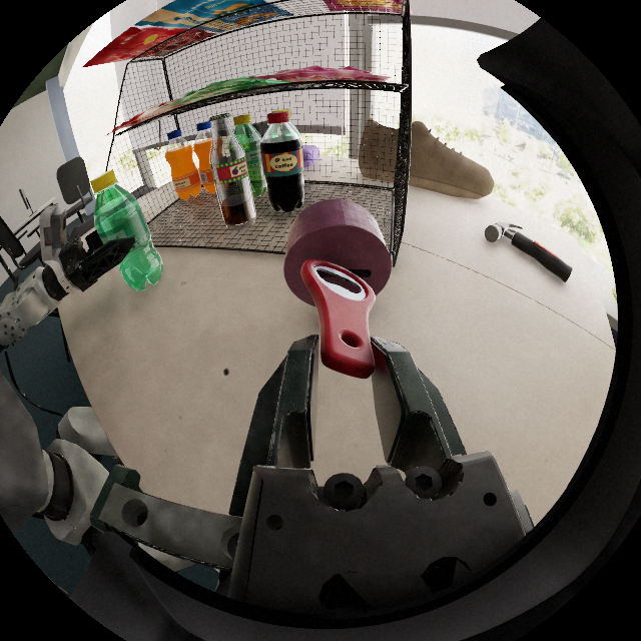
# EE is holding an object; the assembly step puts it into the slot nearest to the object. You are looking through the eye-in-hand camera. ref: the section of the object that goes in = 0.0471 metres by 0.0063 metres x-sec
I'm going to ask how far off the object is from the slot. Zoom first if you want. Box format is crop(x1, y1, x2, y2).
crop(230, 120, 470, 360)
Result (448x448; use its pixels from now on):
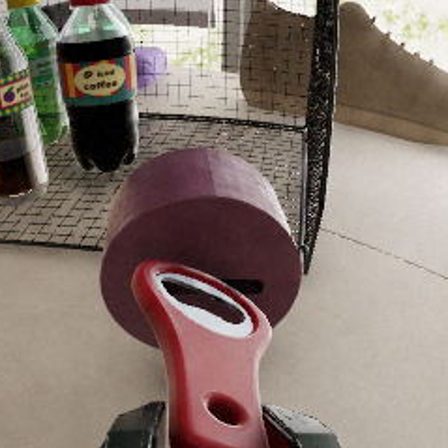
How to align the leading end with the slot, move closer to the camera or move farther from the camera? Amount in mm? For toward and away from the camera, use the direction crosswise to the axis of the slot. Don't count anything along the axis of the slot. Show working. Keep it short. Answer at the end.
Leading end at [199, 276], slot at [201, 286]
Gap along the axis ≈ 7.7 mm
Pushed straight in, it lands at [198, 264]
Its miss has a component of 22.2 px closer to the camera
Scale that way ≈ 2.1 px/mm
Offset = 22.2 / 2.1 = 10.6 mm
Final answer: 10.6 mm farther
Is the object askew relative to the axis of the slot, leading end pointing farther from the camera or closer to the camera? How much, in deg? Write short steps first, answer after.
If it were straight, the object would be seen about 38° from end-on
It's seen about 21° from end-on
Its rear end leans 38 - 21 = 17° closer to the camera, so its leading end points farther from the camera
Final answer: 17° farther
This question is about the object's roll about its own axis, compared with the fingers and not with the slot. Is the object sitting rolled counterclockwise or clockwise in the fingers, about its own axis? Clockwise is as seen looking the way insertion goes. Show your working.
Across its leading end, its midline runs from [178, 268] to [220, 285]
Square in the fingers, that would run from [176, 277] to [222, 276]
So it's rolled about 25° clockwise
Final answer: clockwise
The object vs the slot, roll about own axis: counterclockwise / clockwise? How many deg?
23° clockwise
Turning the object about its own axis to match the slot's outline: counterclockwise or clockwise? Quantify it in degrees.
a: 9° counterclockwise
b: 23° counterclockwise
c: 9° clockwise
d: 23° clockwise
b
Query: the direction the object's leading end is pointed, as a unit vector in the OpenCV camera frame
[0.01, -0.54, 0.84]
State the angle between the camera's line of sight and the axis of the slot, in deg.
39
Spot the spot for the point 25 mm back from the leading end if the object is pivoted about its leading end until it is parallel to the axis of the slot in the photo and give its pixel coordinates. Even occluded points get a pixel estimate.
[204, 324]
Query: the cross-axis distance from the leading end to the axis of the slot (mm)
10.6
